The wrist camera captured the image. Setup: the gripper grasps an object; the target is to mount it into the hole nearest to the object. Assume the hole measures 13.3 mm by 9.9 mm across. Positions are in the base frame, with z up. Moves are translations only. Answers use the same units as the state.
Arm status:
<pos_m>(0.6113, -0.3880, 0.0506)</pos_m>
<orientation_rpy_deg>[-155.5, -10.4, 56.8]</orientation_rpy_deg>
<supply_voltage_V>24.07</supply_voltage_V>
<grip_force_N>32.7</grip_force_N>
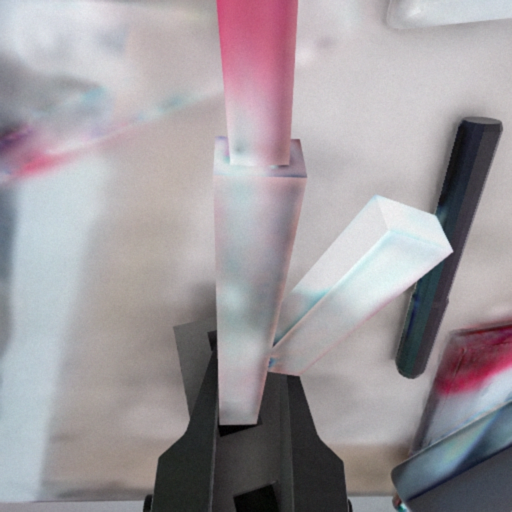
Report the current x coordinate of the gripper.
0.6113 m
